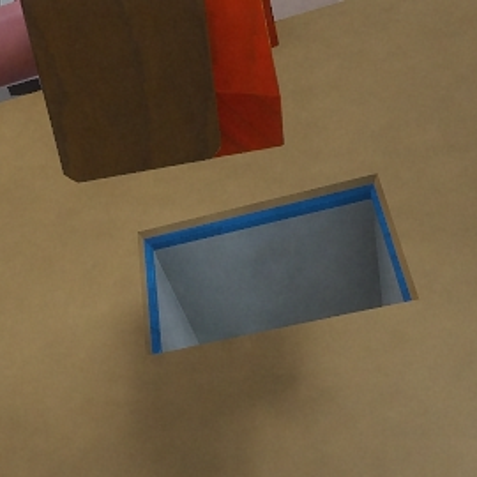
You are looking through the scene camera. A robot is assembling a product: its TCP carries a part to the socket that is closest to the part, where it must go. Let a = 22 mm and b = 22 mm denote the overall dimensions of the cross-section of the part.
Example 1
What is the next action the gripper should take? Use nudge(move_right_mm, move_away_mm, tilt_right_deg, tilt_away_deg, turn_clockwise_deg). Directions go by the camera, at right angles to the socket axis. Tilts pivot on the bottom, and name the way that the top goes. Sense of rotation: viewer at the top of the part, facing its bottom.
nudge(6.6, 5.0, -5, 1, -1)
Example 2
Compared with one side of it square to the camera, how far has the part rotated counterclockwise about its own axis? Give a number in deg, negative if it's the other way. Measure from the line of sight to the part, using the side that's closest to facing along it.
-2
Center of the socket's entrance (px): [264, 262]
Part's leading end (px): [170, 112]
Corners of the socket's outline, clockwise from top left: [139, 232], [375, 175], [415, 298], [148, 353]
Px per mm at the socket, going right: 8.2
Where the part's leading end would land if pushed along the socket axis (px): [217, 300]
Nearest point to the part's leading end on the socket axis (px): [225, 69]
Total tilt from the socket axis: 5°
